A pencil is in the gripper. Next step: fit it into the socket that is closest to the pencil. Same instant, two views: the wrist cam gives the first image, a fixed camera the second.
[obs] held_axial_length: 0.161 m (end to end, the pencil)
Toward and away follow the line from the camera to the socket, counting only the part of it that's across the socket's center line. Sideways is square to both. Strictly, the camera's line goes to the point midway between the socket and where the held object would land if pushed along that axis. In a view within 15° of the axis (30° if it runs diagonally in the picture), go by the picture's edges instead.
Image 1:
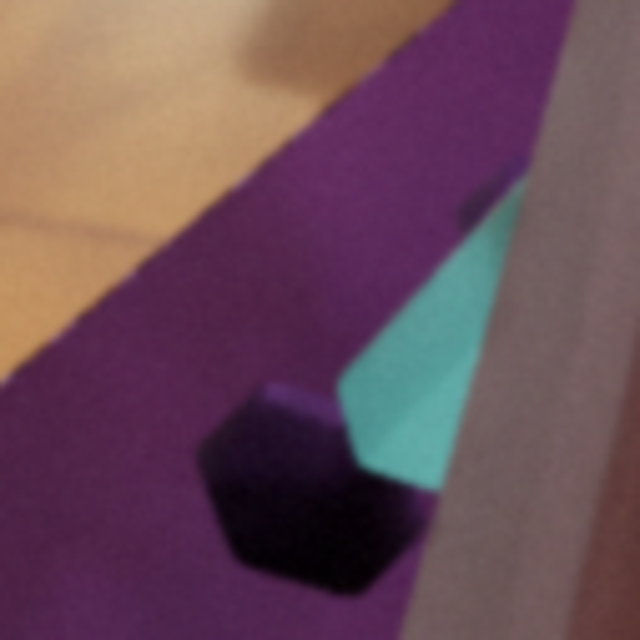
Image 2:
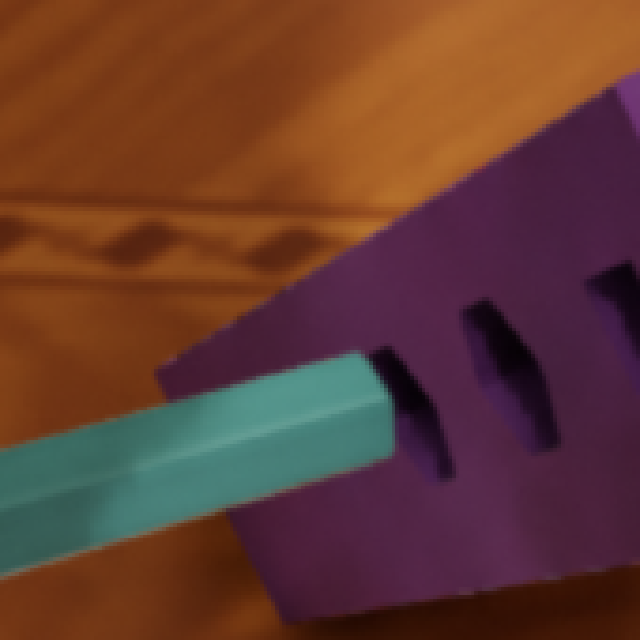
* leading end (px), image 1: (412, 411)
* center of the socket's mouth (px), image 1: (311, 487)
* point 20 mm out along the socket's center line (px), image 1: (425, 279)
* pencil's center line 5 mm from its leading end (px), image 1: (442, 380)
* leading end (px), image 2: (367, 407)
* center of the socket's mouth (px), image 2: (509, 378)
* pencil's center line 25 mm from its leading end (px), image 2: (49, 500)
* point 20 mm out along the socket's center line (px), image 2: (275, 498)
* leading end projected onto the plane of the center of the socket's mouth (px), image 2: (492, 344)
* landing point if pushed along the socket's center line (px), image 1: (351, 519)
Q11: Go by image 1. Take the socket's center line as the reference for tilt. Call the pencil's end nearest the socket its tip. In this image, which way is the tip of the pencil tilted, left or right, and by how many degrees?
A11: Left, 6.5 degrees
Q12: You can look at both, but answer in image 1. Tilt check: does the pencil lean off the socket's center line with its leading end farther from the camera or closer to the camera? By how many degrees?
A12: farther, 12.8°
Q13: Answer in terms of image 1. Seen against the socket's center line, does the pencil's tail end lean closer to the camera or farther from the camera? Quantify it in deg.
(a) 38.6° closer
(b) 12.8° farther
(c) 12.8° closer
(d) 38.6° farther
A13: c
